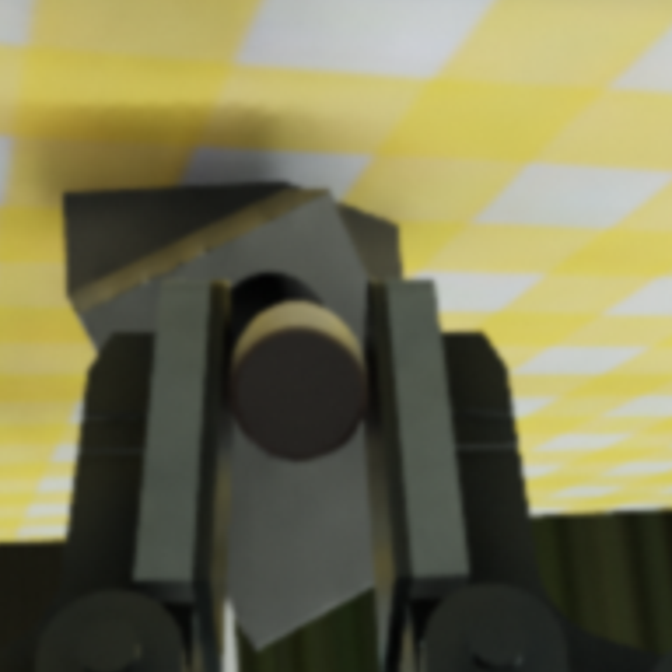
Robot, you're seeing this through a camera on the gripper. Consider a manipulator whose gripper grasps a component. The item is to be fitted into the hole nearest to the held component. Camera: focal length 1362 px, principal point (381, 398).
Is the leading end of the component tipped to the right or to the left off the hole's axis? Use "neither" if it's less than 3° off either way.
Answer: right
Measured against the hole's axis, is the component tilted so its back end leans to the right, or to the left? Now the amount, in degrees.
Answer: left, 12°
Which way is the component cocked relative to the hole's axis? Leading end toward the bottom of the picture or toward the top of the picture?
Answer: down
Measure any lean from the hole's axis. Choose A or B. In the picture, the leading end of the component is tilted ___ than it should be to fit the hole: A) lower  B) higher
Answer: A
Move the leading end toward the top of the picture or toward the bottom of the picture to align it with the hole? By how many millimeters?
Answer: up, 2 mm
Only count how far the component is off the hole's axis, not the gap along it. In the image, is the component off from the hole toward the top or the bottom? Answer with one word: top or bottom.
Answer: bottom
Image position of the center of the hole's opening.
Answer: (271, 330)
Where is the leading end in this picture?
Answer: (296, 360)
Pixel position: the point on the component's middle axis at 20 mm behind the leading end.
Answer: (297, 371)
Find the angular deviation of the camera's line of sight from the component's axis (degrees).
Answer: 4°
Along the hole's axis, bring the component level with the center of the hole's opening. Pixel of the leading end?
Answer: (271, 346)
